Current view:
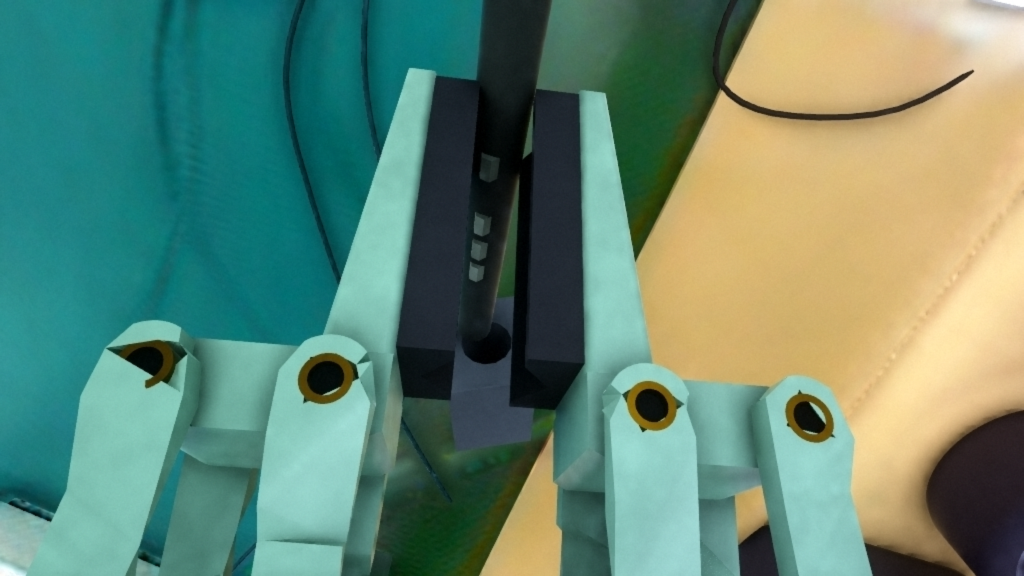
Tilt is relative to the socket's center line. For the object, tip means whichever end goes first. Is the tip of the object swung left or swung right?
It's swung left.
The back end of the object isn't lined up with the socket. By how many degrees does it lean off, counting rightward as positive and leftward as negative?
+5°
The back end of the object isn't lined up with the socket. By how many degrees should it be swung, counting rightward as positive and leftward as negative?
-5°
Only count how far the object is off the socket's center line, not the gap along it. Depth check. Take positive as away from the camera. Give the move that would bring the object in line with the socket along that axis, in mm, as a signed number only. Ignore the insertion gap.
-5
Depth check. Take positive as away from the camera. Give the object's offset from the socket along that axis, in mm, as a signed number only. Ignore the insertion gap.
+5
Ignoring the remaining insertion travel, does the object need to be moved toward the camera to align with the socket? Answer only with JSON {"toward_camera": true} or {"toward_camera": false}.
{"toward_camera": true}
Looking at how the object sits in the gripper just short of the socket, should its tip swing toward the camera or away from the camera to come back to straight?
Its tip should swing 6° toward the camera.
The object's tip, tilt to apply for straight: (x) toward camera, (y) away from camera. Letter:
x
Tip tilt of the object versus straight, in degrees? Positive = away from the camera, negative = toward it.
+6°
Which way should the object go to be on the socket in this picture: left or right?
right
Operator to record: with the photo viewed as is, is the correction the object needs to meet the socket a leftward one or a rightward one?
Rightward
